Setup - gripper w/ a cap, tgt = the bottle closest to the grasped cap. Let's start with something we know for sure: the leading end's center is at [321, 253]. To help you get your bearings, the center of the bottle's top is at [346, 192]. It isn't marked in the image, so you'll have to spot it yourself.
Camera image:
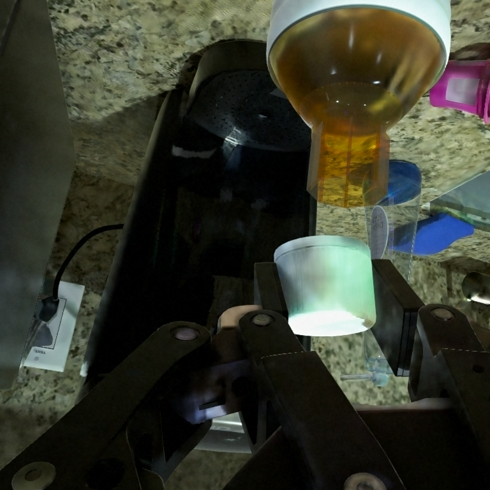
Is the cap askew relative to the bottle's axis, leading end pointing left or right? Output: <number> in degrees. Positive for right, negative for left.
-7
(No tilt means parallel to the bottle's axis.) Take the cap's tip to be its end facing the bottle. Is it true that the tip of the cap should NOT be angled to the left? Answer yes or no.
yes
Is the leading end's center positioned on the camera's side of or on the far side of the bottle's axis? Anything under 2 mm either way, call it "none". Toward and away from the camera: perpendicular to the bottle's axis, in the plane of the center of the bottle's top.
Far side
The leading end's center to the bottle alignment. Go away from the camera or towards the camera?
Towards
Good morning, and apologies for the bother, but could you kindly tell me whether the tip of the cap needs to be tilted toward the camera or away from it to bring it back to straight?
Toward
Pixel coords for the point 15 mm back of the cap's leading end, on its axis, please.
[323, 296]
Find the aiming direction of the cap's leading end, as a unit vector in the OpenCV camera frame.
[0.02, -0.92, 0.39]
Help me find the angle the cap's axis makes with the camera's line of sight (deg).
68
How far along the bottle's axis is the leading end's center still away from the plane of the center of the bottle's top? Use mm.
21.4 mm
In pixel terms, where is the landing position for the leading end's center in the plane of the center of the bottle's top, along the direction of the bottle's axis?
[326, 195]
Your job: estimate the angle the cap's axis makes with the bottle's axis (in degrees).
8
